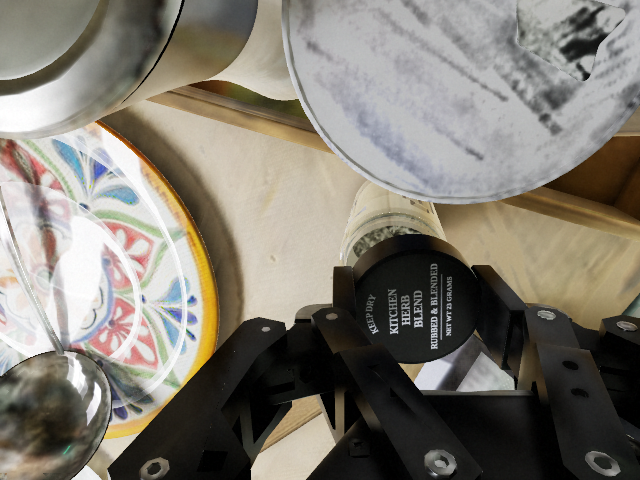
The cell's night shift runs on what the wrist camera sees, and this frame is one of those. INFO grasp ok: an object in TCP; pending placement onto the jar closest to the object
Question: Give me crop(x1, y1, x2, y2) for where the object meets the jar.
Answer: crop(300, 150, 530, 380)
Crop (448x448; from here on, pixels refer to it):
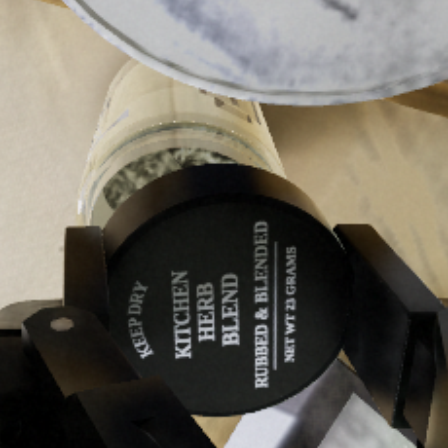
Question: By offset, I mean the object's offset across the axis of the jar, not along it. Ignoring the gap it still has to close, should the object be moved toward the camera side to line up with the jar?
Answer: Yes
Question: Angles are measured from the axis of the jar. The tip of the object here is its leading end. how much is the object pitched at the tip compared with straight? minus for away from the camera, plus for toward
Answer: +4.2°
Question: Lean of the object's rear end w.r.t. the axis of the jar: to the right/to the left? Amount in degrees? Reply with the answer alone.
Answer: 6.8° right
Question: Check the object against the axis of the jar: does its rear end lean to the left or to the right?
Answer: right
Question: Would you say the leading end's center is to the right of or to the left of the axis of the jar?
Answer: right
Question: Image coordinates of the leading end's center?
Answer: [212, 275]
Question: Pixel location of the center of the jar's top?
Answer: [183, 240]
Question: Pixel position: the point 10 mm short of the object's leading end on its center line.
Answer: [221, 301]
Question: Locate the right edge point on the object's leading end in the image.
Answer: [336, 262]
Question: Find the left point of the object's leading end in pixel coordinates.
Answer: [90, 287]
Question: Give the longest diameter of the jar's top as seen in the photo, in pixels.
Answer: 215
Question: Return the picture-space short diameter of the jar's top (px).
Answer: 194
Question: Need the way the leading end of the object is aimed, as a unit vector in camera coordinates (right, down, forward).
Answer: [0.02, -0.39, 0.92]
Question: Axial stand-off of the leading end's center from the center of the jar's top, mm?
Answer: 5 mm
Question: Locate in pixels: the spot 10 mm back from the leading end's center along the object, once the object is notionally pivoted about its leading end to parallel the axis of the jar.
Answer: [214, 298]
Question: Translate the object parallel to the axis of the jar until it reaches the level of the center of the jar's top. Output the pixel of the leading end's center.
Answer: [211, 263]
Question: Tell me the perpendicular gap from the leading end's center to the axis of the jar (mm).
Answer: 8
